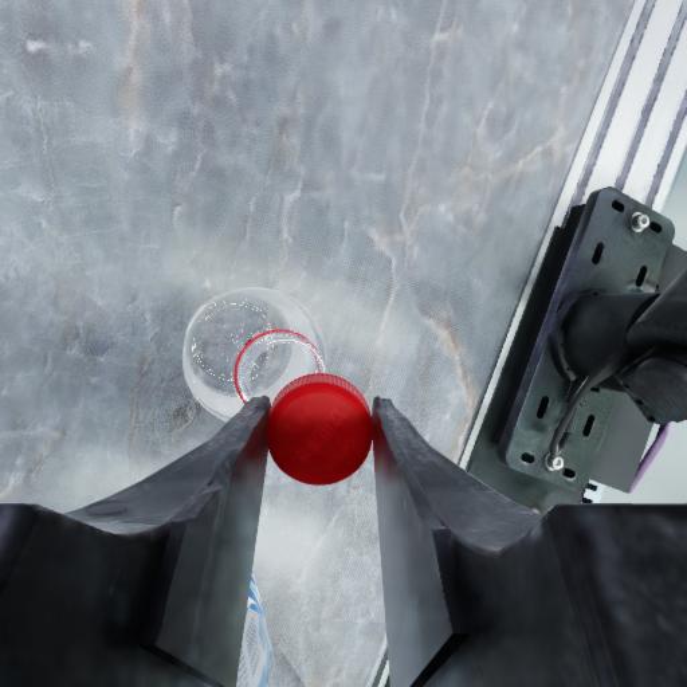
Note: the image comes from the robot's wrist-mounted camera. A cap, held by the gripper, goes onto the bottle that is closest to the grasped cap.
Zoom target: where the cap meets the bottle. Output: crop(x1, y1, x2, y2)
crop(210, 290, 460, 540)
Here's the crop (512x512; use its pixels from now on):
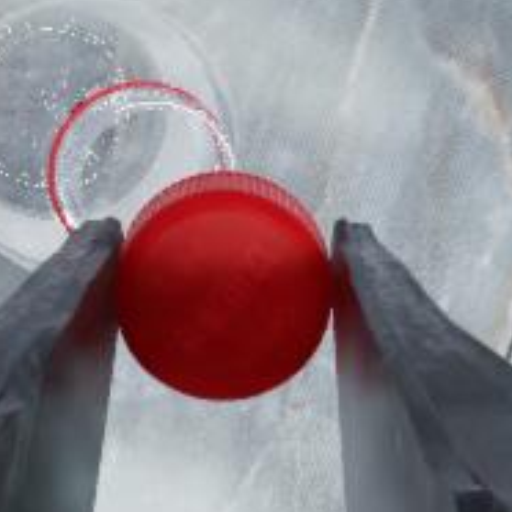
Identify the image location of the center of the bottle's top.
(155, 183)
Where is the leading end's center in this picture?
(224, 274)
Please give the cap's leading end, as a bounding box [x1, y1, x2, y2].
[117, 170, 329, 375]
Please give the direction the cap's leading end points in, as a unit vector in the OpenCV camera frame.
[-0.04, -0.15, 0.99]
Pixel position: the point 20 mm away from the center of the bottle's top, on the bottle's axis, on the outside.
(183, 204)
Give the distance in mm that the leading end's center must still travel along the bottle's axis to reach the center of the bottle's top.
Can't tell exactly from nearly end-on: probably 0 to 15 mm. A look from the side would help.
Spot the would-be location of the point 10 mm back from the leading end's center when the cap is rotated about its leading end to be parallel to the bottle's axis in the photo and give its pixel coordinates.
(242, 291)
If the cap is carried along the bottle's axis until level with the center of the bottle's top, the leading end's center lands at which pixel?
(205, 258)
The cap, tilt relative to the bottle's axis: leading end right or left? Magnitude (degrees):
14 degrees right
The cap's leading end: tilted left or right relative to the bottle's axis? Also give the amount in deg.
14 degrees right
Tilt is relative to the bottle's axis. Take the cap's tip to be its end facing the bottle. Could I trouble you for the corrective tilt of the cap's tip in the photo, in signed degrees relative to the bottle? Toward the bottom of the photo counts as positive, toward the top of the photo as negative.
+4°
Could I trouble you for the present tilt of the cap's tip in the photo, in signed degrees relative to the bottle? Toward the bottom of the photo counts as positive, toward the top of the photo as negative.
-4°
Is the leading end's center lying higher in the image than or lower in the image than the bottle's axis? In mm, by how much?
11.2 mm lower
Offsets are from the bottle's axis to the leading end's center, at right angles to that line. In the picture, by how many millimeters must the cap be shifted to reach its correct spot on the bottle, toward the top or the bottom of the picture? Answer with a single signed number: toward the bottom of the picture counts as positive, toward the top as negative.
-11.2 mm
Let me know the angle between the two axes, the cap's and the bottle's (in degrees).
15
